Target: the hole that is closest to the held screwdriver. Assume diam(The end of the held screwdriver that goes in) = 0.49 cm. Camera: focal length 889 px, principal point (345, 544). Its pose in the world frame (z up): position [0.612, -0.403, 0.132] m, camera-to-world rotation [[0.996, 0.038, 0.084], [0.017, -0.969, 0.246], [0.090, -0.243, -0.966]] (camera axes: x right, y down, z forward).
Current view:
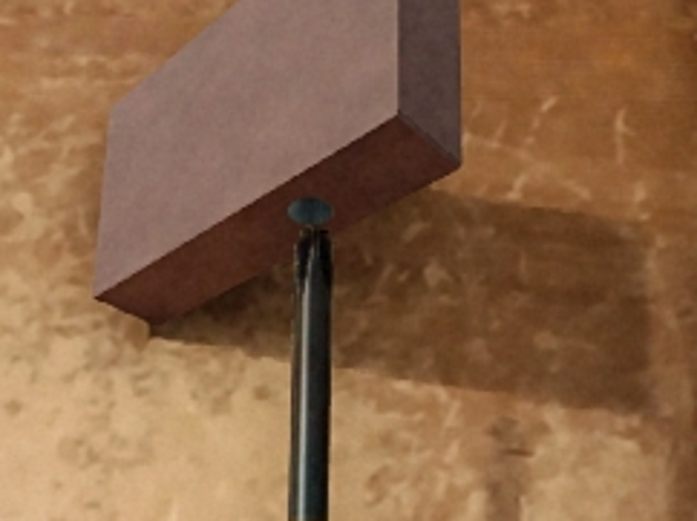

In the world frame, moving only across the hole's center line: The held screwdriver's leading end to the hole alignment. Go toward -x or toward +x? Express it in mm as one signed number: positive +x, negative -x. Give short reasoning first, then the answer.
Move to the right ≈ -0.6 mm, along [1.00, 0.00, 0.04]
Move further from the camera ≈ 2.2 mm, along [0.04, 0.00, -1.00]
x: -0.6 × 1.0 + 2.2 × 0.04 = -0.5 mm
So: -0.5
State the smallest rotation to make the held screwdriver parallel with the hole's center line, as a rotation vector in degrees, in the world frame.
[-6, 0, 0]
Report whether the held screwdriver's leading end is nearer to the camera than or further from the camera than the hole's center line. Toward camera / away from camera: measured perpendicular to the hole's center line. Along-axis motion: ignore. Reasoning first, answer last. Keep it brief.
Leading end at (315, 229), hole at (310, 211)
Gap along the axis ≈ 4.0 mm
Pushed straight in, it lands at (315, 201)
Its miss has a component of 10.8 px nearer to the camera
Scale that way ≈ 4.88 px/mm
Offset = 10.8 / 4.88 = 2.2 mm
So: Nearer
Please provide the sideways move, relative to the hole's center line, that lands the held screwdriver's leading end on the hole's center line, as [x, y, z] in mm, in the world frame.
[-0.6, 0.0, -2.2]
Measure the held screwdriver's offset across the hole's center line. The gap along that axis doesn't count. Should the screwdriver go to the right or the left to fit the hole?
It should go to the left.
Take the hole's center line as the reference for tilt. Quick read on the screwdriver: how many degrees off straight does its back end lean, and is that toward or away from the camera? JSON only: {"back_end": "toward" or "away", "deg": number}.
{"back_end": "away", "deg": 6}
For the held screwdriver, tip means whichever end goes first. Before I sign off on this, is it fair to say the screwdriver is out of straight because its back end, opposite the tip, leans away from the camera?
Yes
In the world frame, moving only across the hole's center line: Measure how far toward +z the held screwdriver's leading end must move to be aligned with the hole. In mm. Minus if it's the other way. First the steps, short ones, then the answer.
Move to the right ≈ -0.6 mm, along [1.00, 0.00, 0.04]
Move further from the camera ≈ 2.2 mm, along [0.04, 0.00, -1.00]
z: -0.6 × 0.04 + 2.2 × -1.0 = -2.2 mm
So: -2.2
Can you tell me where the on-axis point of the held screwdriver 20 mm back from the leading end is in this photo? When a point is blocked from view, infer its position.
(310, 385)
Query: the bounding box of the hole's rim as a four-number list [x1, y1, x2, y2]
[288, 198, 331, 224]
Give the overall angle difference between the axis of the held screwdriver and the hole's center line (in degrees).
6
